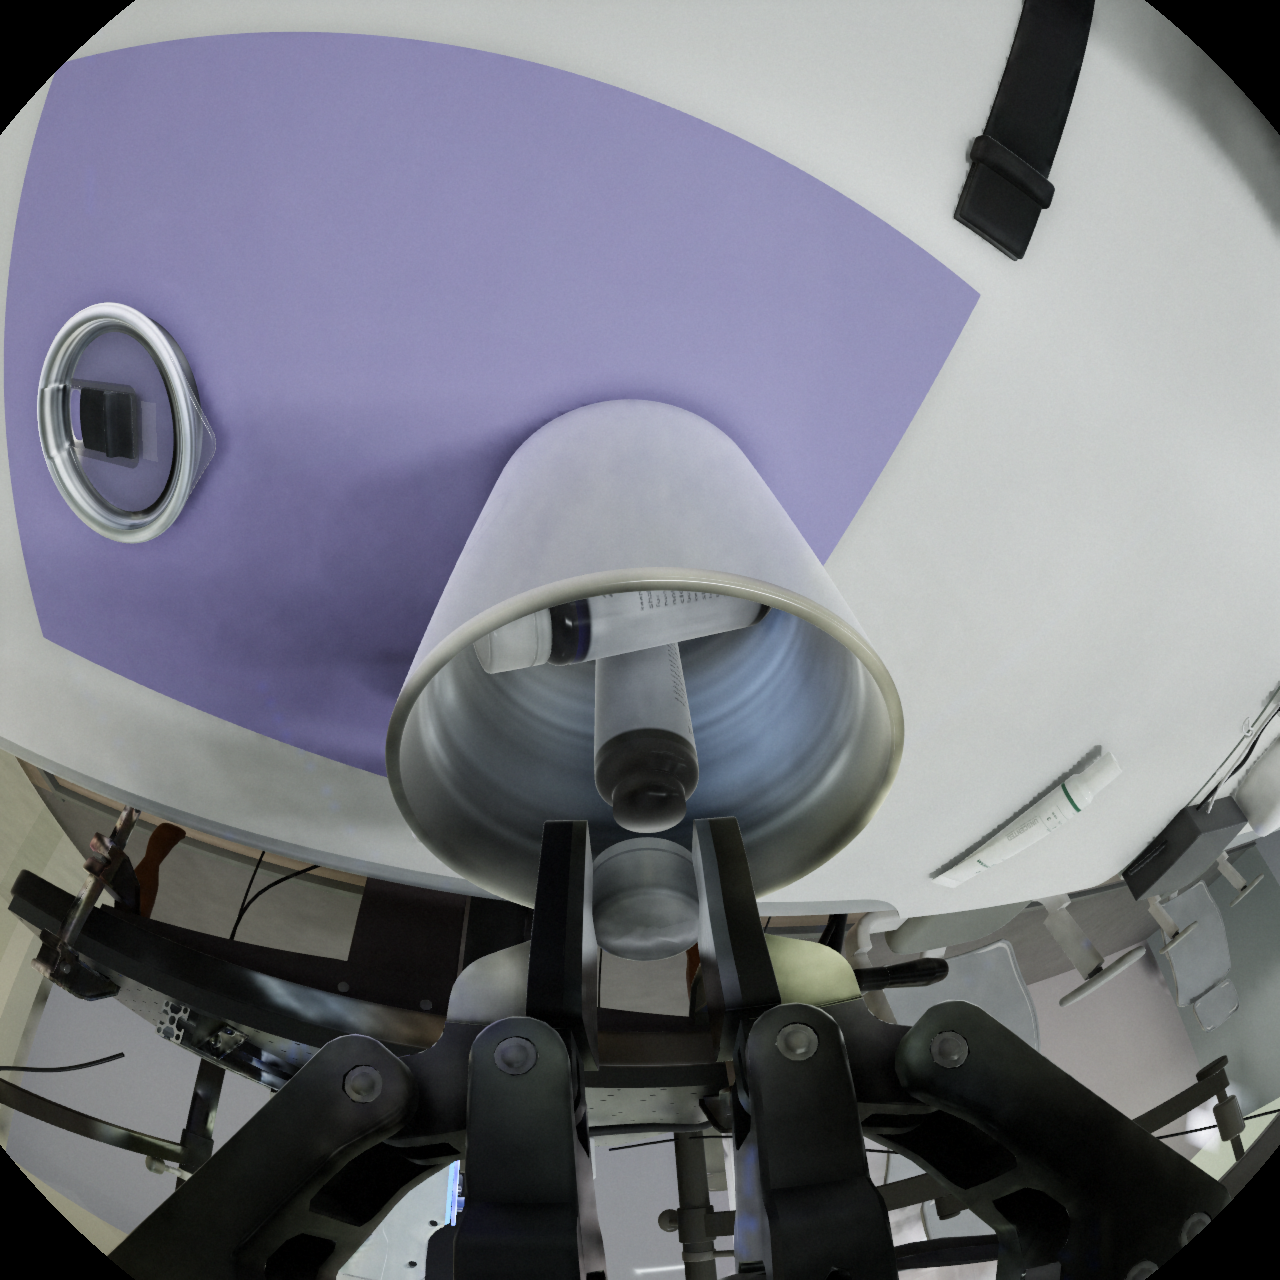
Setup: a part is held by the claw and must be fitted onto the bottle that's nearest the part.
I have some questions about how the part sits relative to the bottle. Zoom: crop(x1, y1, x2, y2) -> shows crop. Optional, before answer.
crop(500, 690, 750, 940)
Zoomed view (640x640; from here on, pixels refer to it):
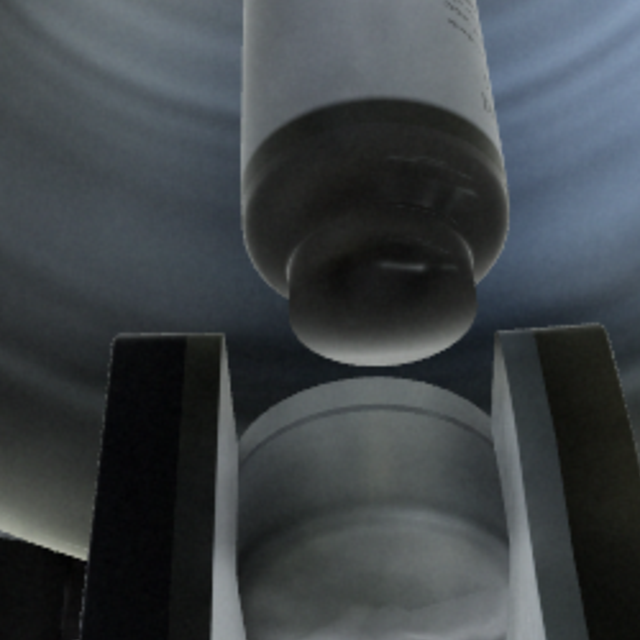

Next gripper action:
Tilt the part's back end 15° further from the camera, pivoting on its leading end. Move the part 2.0 mm to the right and 2.8 mm further from the camera. Then push it straight on.

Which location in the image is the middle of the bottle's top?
[383, 313]

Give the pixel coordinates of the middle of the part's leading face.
[370, 478]

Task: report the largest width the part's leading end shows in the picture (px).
283 px

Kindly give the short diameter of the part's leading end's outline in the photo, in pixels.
195 px

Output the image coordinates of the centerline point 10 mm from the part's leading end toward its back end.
[376, 575]

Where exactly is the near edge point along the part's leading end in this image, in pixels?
[361, 373]

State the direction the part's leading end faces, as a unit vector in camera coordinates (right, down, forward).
[-0.04, -0.35, 0.93]

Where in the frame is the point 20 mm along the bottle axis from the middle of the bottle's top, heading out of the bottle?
[399, 518]

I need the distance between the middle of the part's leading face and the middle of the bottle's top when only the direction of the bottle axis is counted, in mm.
17.8 mm

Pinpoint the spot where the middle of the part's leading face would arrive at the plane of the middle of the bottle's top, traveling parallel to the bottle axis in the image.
[358, 295]

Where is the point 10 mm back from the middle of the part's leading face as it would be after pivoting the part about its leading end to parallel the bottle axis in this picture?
[378, 594]
